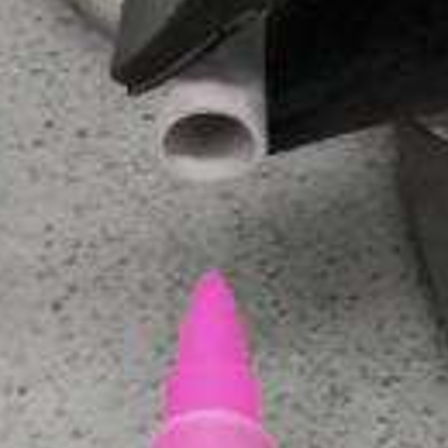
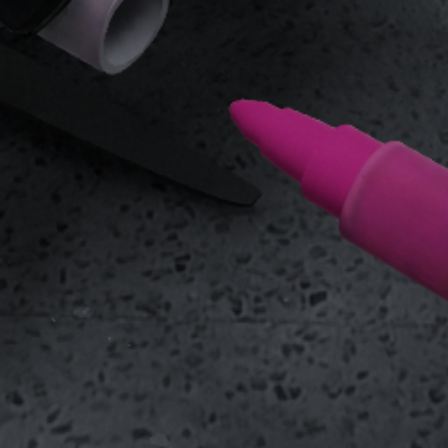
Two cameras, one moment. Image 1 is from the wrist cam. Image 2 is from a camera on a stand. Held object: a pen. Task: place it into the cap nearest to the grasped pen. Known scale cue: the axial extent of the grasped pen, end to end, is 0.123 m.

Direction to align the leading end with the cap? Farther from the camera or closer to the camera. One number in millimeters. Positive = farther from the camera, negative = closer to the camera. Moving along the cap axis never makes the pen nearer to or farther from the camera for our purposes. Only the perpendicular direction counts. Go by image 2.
-4.2
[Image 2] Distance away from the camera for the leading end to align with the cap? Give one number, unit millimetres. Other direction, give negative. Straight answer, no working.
-4.2
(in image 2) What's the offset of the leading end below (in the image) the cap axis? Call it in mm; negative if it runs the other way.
3.1
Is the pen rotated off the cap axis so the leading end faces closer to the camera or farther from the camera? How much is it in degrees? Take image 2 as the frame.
1° closer
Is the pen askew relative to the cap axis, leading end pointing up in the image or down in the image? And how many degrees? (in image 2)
1° up
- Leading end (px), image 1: [211, 274]
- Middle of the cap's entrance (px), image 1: [209, 145]
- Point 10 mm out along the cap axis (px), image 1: [209, 201]
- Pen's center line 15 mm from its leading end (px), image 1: [211, 371]
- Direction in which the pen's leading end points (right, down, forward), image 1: [-0.03, -0.84, 0.54]
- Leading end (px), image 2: [231, 106]
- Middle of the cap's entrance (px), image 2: [133, 24]
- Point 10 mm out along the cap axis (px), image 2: [187, 55]
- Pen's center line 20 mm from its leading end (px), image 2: [344, 172]
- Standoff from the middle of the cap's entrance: 17.9 mm
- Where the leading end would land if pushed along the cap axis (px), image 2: [135, 50]
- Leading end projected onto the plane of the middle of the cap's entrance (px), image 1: [212, 172]
